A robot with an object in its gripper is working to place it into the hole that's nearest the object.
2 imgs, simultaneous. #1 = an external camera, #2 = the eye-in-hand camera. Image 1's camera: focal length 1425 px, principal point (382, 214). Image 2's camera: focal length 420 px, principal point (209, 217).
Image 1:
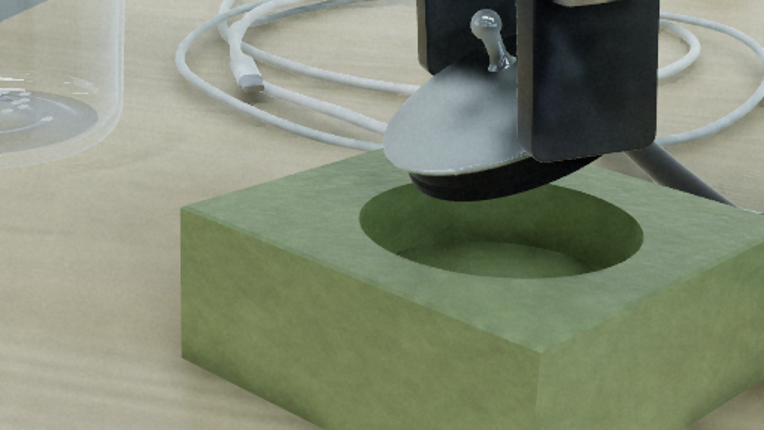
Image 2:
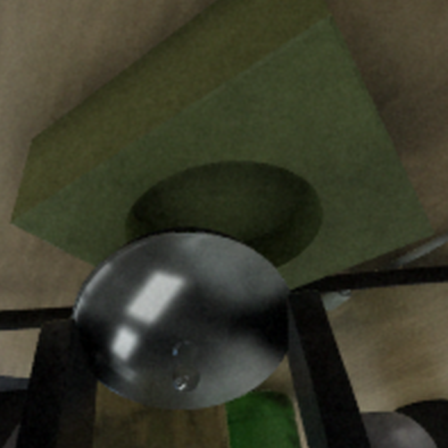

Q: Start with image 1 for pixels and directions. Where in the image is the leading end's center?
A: (528, 130)
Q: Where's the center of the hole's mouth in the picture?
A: (500, 223)
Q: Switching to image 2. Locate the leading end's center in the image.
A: (185, 309)
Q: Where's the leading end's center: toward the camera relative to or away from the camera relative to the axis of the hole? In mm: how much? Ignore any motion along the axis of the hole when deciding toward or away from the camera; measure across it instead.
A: Toward, 1 mm
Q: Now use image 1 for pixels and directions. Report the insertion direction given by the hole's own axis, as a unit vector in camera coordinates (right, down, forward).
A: [-0.04, 0.94, 0.35]
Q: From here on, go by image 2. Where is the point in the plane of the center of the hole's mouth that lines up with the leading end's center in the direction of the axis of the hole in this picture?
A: (180, 235)
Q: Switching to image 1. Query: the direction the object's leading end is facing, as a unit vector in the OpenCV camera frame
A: [0.38, 0.82, 0.43]
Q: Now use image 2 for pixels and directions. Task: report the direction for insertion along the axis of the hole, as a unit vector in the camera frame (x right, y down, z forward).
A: [-0.09, -0.78, 0.63]
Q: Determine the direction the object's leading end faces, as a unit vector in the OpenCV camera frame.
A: [-0.06, -0.43, 0.90]
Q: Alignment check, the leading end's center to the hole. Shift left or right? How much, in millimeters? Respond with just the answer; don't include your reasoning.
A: Right, 12 mm
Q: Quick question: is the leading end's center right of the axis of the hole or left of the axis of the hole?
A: Left
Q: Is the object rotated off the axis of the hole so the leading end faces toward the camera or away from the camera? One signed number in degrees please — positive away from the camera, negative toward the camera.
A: 26
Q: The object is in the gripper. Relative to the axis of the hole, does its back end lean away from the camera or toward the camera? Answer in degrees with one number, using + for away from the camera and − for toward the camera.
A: -26
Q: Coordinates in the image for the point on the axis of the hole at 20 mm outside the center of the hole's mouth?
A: (233, 296)
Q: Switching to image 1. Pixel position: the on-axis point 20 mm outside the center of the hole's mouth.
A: (507, 124)
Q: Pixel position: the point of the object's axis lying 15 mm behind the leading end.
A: (499, 58)
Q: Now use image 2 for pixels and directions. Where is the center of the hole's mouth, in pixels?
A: (224, 232)
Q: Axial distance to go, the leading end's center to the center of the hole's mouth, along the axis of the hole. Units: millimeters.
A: 23 mm
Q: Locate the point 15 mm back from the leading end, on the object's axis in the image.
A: (185, 353)
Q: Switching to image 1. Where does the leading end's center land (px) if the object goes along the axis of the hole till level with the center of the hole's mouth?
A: (519, 246)
